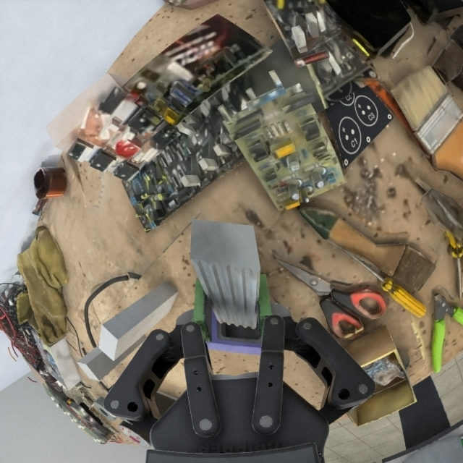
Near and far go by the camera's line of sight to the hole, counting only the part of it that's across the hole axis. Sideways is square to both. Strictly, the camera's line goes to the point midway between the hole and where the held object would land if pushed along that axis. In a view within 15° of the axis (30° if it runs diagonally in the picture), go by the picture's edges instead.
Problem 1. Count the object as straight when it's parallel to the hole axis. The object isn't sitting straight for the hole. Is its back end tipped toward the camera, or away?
Toward

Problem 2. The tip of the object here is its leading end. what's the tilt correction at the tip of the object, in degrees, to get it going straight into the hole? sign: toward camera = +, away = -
+15°

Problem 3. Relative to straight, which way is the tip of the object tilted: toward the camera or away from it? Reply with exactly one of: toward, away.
away

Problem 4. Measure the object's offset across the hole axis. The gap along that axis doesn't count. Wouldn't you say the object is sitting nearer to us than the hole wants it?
No

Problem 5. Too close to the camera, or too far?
Too far.

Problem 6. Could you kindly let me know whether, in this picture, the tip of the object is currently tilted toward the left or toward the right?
The tip is tilted toward the left.
